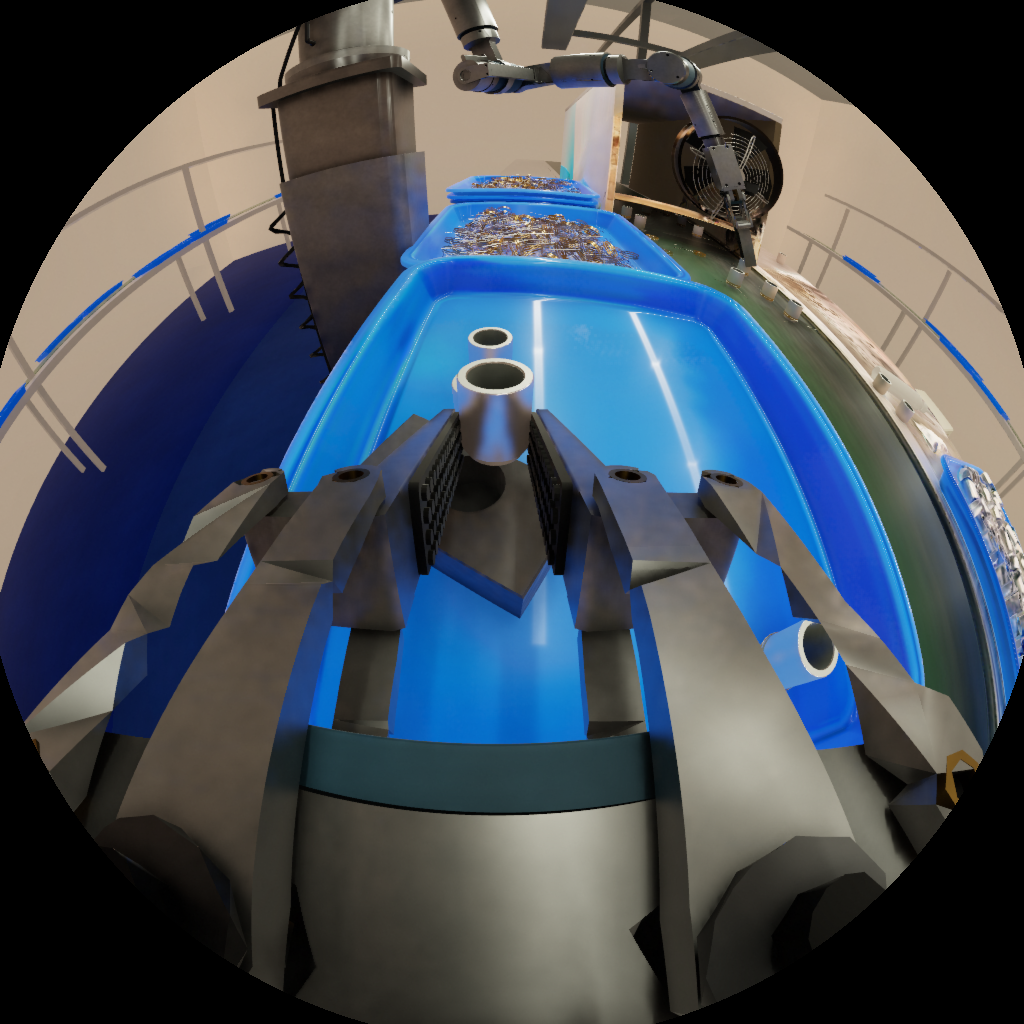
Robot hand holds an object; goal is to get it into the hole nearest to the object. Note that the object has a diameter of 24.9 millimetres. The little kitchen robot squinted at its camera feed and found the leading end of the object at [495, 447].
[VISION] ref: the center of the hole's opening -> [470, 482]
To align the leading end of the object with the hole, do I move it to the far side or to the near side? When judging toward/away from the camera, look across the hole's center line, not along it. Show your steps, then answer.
Lower end at [495, 447], hole at [470, 482]
Gap along the axis ≈ 11.7 mm
Pushed straight in, it lands at [495, 467]
Its miss has a component of 13.3 px to the far side
Scale that way ≈ 1.98 px/mm
Offset = 13.3 / 1.98 = 6.7 mm
Answer: near side
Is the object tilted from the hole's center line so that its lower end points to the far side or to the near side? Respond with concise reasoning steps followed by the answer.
Lower end at [495, 447]
30 mm back along its center line: [495, 377]
If it were straight, that would be at [494, 383]
The difference has a component of 6.7 px to the far side
At about 1.84 px/mm, that's 6.7 / 1.84 = 3.6 mm
Its top leans asin(3.6 / 30) = 7° that way, so its lower end points to the near side
Answer: near side
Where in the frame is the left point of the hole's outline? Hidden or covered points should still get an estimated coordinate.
[434, 484]
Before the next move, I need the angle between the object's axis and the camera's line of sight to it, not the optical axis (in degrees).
50°
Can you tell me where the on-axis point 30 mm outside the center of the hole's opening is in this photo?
[464, 425]
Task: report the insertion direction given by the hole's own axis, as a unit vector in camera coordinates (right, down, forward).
[-0.03, 0.54, 0.84]
